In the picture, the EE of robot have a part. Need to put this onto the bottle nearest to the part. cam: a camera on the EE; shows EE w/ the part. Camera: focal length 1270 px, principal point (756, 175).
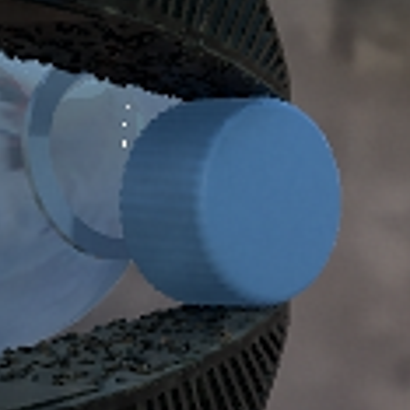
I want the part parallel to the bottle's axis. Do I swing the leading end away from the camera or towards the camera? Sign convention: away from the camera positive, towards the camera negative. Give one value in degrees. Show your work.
Leading end at (201, 202)
10 mm back along its center line: (256, 201)
If it were straight, that would be at (259, 195)
The difference has a component of 3.9 px towards the camera
At about 4.4 px/mm, that's 3.9 / 4.4 = 0.9 mm
Its back end leans asin(0.9 / 10) = 5° that way, so its leading end points away from the camera
So: -5
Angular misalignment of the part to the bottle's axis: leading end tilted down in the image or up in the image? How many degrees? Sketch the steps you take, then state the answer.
Leading end at (201, 202)
10 mm back along its center line: (256, 201)
If it were straight, that would be at (259, 195)
The difference has a component of 5.9 px down in the image
At about 6.85 px/mm, that's 5.9 / 6.85 = 0.9 mm
Its back end leans asin(0.9 / 10) = 5° that way, so its leading end points up in the image
So: 5° up
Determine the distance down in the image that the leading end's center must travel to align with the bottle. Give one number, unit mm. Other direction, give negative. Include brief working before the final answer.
Leading end at (201, 202), bottle at (171, 147)
Gap along the axis ≈ 4.8 mm
Pushed straight on, it lands at (174, 205)
Its miss has a component of 58.4 px down in the image
Scale that way ≈ 6.69 px/mm
Offset = 58.4 / 6.69 = 8.7 mm
So: -8.7
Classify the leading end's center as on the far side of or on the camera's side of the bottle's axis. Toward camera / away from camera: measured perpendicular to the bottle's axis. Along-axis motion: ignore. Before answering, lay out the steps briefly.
Leading end at (201, 202), bottle at (171, 147)
Gap along the axis ≈ 4.8 mm
Pushed straight on, it lands at (174, 205)
Its miss has a component of 6.5 px towards the camera
Scale that way ≈ 4.69 px/mm
Offset = 6.5 / 4.69 = 1.4 mm
So: camera's side
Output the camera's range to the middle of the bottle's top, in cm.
21.0 cm
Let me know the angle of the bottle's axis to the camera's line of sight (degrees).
50
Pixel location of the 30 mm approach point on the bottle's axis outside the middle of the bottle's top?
(346, 122)
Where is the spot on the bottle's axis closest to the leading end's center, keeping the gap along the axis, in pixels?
(198, 143)
